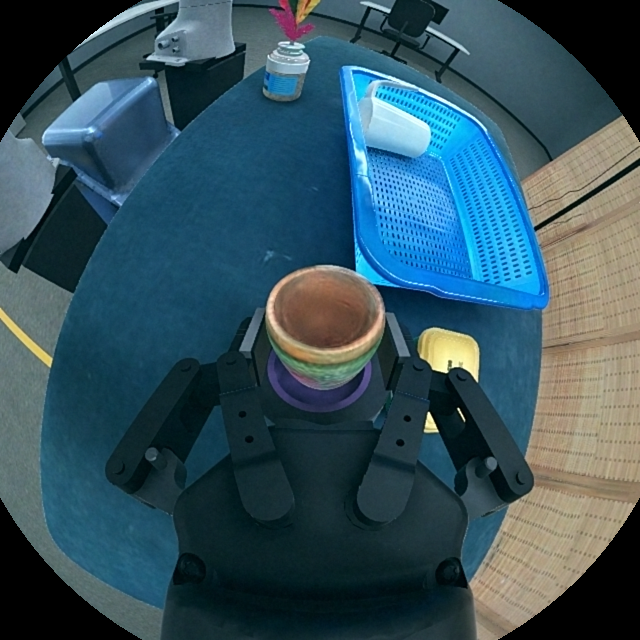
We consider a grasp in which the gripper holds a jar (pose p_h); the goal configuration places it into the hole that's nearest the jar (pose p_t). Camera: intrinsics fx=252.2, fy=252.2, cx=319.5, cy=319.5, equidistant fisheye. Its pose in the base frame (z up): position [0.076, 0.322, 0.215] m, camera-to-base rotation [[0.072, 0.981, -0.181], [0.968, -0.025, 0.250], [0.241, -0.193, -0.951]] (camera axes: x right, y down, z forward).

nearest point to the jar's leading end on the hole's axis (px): (319, 357)
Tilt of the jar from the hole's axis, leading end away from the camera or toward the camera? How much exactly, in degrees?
away, 5 degrees
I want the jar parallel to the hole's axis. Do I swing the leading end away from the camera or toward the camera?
toward
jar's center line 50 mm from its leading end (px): (325, 305)
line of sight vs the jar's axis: 30 degrees
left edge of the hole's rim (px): (274, 360)
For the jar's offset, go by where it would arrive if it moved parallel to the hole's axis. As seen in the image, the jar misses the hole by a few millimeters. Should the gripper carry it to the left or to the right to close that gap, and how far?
To the left, 2 mm
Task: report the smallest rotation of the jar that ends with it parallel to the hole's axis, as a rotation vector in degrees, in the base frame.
[-1, -4, -1]
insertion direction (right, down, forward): [-0.02, 0.68, 0.73]
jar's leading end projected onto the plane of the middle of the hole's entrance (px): (323, 364)
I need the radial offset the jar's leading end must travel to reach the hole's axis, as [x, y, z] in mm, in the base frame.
[-0.5, -2.3, -0.7]
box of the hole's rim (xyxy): [274, 329, 364, 405]
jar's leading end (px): (323, 358)
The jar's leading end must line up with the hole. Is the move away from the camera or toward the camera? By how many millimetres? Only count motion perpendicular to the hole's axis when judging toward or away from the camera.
0 mm
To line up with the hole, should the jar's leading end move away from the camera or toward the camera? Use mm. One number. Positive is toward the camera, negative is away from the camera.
0
